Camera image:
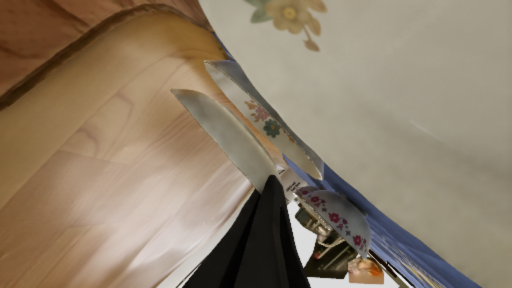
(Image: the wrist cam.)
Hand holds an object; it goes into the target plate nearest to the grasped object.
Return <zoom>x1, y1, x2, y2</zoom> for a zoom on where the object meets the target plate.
<zoom>160, 20, 380, 240</zoom>
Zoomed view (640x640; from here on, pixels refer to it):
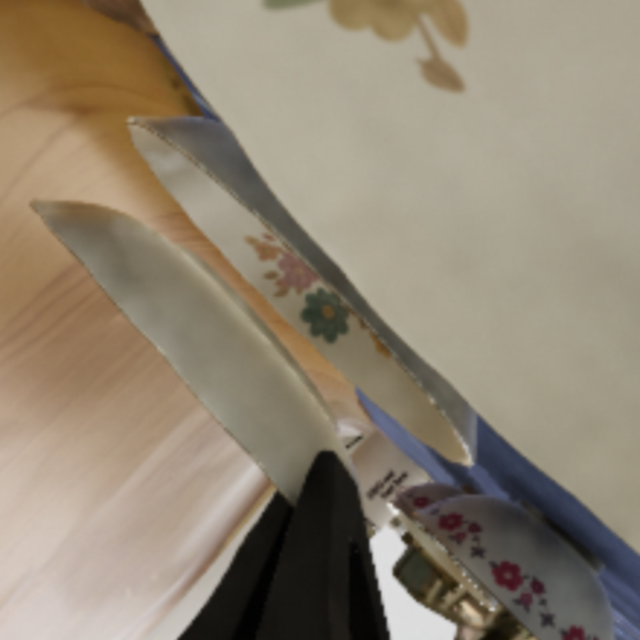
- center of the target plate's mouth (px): [295, 303]
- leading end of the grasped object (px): [255, 341]
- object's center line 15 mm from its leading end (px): [210, 380]
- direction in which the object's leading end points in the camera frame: [0.75, -0.65, 0.14]
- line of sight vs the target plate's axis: 84 degrees
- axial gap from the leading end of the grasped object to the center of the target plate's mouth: 14.0 mm
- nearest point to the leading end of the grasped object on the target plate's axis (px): [256, 342]
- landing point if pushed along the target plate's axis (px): [294, 302]
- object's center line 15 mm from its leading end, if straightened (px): [213, 383]
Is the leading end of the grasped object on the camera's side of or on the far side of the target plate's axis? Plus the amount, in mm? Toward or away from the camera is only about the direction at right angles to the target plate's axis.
Unclear from this view: probably between 16.0 mm to the camera's side and 13.0 mm to the far side. A closer look or another angle would help.
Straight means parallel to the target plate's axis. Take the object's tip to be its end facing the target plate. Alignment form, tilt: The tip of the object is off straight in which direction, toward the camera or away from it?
The tip is off straight by 7° away from the camera.
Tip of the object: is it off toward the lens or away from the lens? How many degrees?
Away from the lens, 7°
